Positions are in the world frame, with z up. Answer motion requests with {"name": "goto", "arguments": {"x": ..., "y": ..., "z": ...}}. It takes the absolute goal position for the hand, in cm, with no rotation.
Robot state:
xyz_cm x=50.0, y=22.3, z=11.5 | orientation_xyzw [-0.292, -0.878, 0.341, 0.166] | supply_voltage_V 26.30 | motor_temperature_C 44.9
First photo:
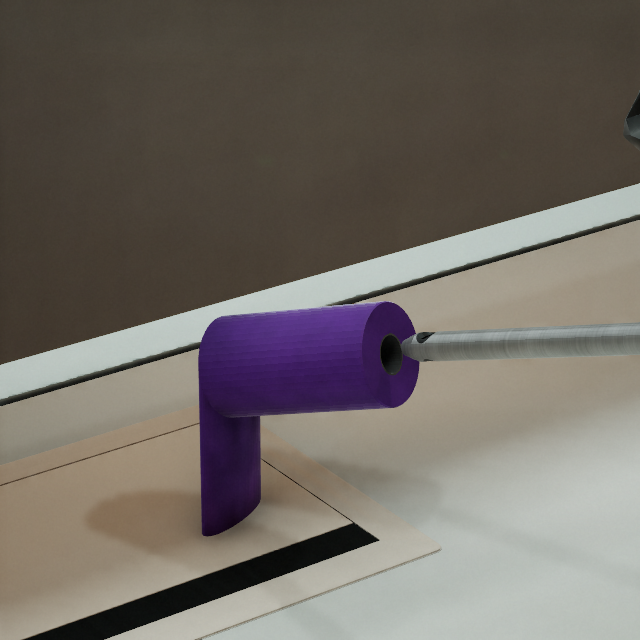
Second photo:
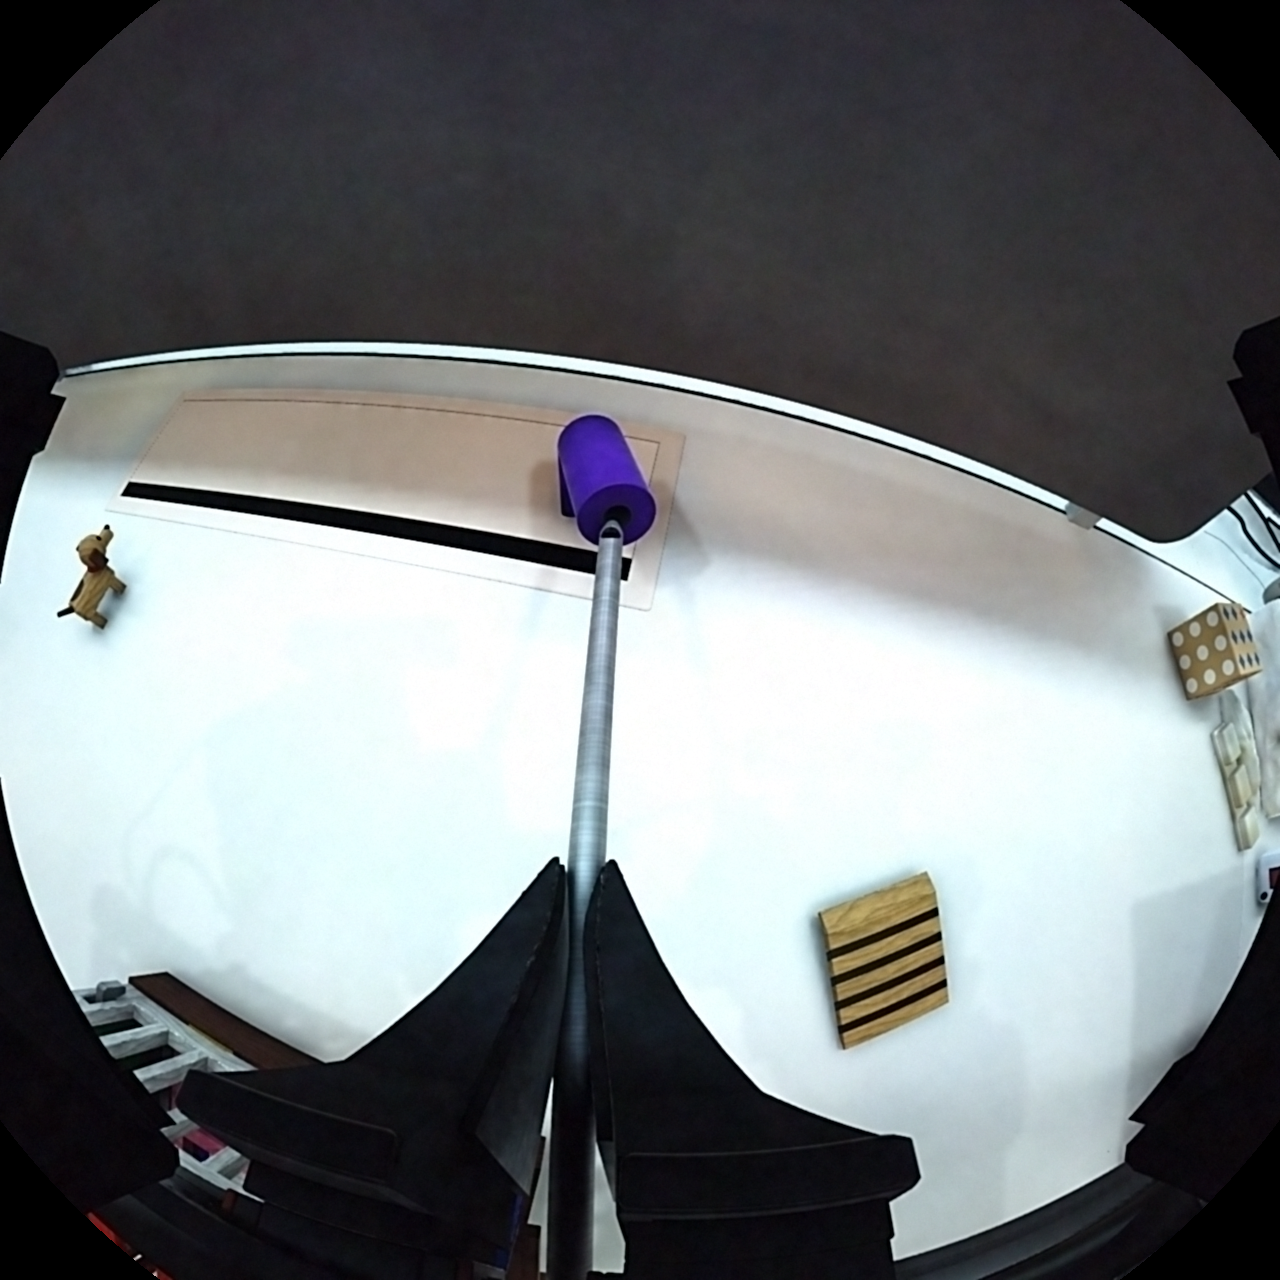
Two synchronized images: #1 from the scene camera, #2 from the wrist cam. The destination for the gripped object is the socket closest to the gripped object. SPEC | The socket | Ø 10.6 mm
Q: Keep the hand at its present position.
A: {"name": "goto", "arguments": {"x": 50.0, "y": 22.3, "z": 11.5}}
